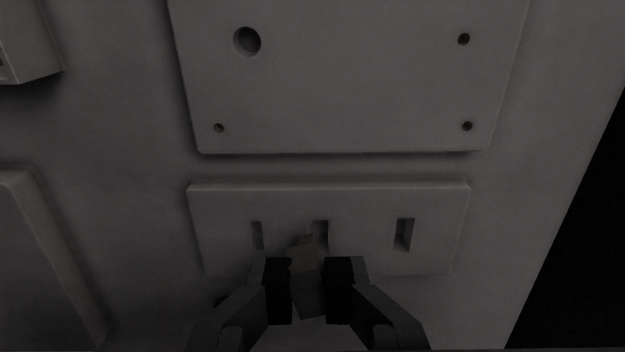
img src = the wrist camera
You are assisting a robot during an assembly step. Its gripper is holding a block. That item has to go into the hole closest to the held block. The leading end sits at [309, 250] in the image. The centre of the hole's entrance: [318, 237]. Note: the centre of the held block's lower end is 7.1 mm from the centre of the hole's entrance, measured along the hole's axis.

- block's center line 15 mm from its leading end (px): [308, 274]
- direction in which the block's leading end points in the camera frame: [-0.01, -0.40, 0.92]
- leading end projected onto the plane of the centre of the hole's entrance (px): [309, 239]
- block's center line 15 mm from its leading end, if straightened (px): [308, 277]
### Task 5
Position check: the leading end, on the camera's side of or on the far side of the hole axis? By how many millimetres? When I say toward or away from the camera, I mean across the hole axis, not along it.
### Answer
1 mm to the far side
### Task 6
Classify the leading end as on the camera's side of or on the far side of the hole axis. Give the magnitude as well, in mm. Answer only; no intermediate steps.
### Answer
1 mm to the far side
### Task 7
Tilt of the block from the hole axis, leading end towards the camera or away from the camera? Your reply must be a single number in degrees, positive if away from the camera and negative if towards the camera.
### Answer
6
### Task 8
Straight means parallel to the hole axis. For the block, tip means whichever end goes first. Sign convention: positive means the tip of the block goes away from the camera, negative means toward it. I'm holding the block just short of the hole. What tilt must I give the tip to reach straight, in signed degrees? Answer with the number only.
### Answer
-6
